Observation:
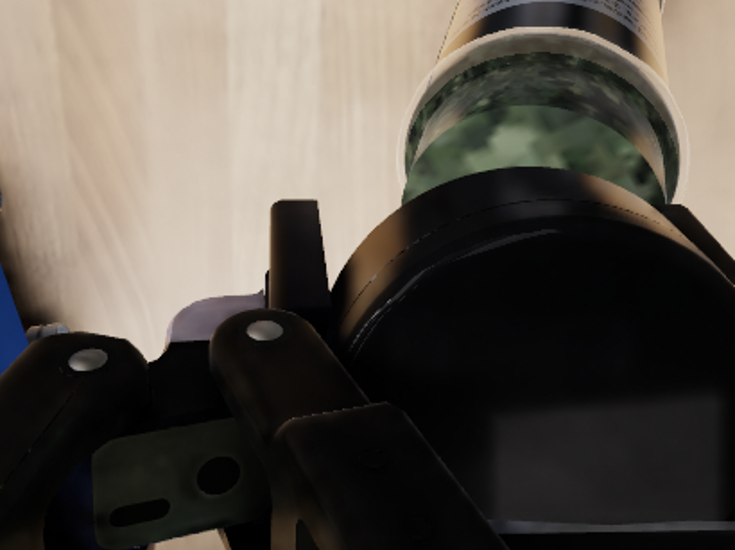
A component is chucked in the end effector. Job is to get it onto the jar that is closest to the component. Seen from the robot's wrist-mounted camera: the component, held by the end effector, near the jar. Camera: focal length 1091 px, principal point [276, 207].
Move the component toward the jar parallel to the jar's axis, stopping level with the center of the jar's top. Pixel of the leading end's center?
[534, 201]
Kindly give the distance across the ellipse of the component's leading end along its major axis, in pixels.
403 px
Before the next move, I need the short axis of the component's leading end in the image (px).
358 px
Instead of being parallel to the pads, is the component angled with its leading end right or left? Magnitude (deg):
0 degrees
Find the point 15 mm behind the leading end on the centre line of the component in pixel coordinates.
[541, 415]
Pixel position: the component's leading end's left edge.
[316, 347]
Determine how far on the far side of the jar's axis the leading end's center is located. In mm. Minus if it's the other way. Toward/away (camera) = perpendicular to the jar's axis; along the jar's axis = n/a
-4.4
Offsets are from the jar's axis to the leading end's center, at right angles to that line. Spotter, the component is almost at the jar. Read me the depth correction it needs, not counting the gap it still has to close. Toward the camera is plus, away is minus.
-4.4 mm
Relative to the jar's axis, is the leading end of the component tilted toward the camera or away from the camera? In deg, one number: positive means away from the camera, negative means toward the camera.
12
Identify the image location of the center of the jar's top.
[529, 225]
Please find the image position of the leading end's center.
[515, 357]
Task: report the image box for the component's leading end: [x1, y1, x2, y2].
[315, 165, 714, 529]
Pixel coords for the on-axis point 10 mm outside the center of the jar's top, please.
[525, 257]
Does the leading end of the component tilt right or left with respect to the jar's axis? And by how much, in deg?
Left, 14 degrees
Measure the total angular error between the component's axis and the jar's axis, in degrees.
19 degrees
